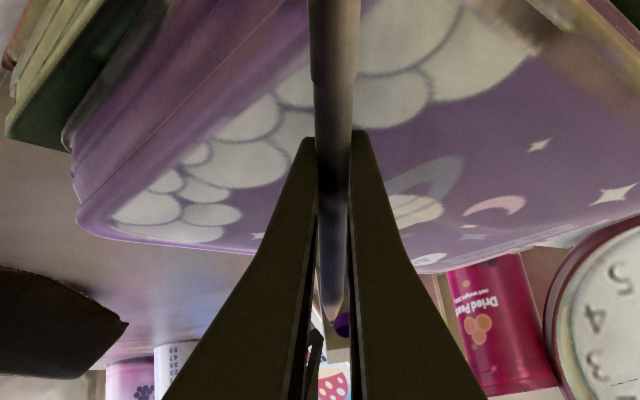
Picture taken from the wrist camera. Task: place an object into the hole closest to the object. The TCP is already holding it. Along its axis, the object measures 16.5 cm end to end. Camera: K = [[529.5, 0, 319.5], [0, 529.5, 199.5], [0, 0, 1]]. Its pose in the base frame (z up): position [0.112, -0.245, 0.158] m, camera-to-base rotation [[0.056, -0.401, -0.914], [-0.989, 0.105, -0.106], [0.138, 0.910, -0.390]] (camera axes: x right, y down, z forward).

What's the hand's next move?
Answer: Tilt the object's back end 11° down in the image, pivoting on its leading end. Shift the object 5.3 mm right. Then slide it straight in.
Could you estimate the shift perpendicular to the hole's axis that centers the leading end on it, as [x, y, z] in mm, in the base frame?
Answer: [0.4, -5.3, 0.5]
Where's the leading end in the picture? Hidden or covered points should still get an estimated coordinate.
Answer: (331, 324)
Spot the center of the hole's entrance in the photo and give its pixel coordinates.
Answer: (346, 325)
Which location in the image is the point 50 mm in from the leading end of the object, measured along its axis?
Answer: (331, 256)
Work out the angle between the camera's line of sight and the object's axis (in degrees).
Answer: 21°
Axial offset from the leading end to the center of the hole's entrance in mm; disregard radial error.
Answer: Unclear from nearly end-on: about 0 to 8 mm. A side view would settle it.
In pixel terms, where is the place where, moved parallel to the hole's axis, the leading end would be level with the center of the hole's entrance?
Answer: (331, 325)
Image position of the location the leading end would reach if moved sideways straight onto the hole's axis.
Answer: (346, 323)
